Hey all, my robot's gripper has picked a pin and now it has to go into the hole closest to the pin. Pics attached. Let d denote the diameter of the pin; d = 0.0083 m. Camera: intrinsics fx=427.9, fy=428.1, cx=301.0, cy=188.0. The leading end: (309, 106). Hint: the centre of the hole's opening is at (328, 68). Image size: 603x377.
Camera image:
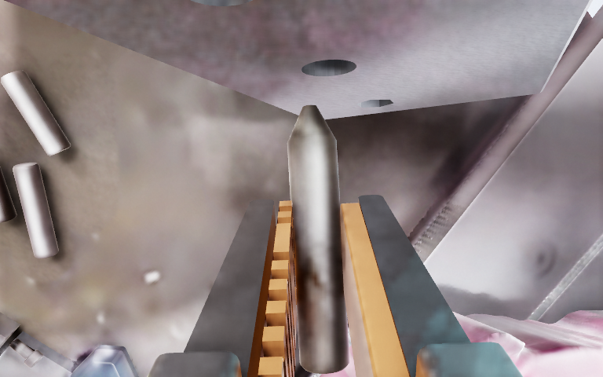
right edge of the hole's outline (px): (356, 66)
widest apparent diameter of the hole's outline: 55 px
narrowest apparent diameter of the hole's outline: 16 px
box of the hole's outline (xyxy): [301, 59, 356, 76]
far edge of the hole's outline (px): (328, 76)
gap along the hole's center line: 6 mm
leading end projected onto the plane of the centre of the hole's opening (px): (308, 73)
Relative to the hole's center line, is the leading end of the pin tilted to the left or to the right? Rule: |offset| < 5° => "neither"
neither
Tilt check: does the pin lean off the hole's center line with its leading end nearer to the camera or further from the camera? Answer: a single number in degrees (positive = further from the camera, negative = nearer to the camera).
1
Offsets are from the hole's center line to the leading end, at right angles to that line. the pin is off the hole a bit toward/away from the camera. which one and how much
away, 2 mm
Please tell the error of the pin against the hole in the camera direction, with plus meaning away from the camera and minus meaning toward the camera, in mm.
+2 mm
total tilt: 1°
